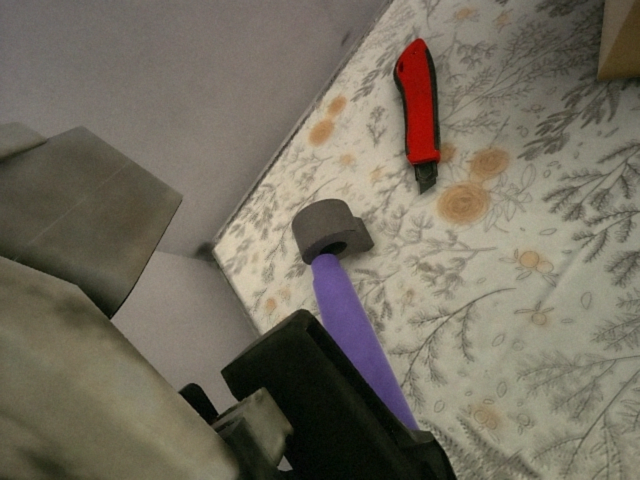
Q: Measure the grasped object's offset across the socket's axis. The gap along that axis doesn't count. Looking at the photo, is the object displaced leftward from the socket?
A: Yes
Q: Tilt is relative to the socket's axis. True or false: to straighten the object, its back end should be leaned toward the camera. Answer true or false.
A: false
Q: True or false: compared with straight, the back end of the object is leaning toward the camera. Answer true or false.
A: true
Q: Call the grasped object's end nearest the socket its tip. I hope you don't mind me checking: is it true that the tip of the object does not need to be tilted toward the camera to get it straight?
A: No
